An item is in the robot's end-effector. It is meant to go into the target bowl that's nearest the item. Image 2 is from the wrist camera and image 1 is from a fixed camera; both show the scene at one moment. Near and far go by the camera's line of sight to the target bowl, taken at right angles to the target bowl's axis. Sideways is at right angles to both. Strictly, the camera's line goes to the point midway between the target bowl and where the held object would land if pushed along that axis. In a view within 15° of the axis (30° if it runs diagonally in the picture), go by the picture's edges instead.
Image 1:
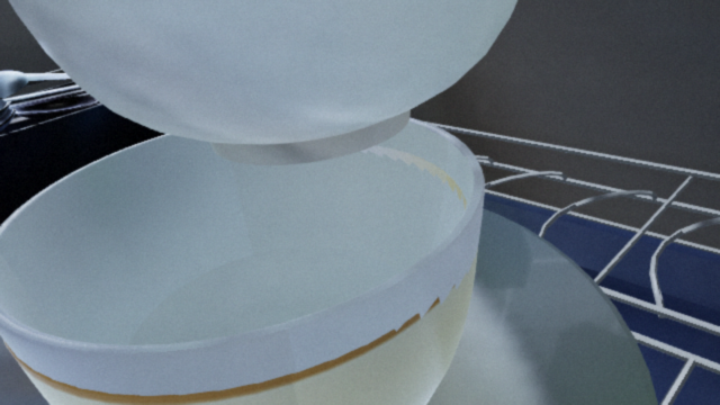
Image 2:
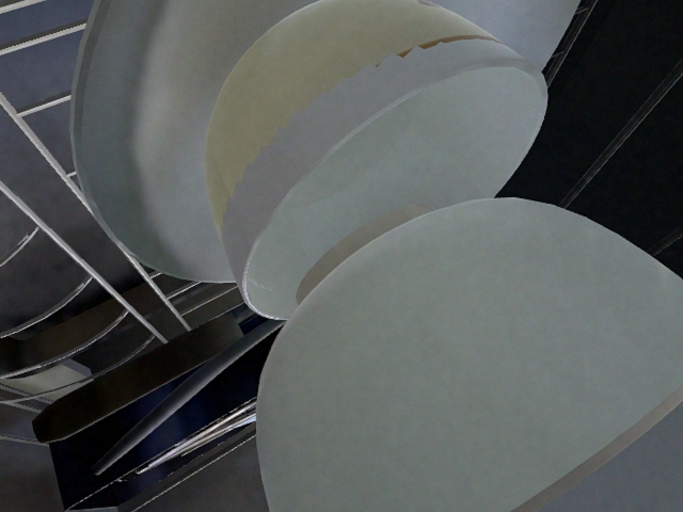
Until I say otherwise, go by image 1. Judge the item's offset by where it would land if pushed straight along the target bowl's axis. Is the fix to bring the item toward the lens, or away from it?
Toward the lens, 7 mm.

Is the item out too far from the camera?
Yes

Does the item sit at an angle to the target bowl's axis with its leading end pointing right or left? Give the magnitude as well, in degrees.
0.3° left

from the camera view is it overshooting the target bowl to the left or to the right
to the right
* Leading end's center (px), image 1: (311, 125)
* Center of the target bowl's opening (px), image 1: (242, 190)
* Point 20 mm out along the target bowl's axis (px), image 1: (223, 110)
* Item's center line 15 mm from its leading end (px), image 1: (300, 65)
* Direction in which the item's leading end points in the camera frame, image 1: [0.12, 0.89, 0.45]
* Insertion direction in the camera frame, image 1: [0.13, 0.88, 0.45]
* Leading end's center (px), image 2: (368, 260)
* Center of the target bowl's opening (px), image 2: (400, 215)
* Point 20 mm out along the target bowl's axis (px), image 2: (437, 262)
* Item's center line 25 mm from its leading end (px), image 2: (416, 330)
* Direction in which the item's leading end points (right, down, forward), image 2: [-0.52, -0.77, 0.37]
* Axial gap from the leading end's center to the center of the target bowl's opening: 10 mm
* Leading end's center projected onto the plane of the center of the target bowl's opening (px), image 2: (349, 234)
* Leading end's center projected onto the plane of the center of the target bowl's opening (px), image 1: (317, 163)
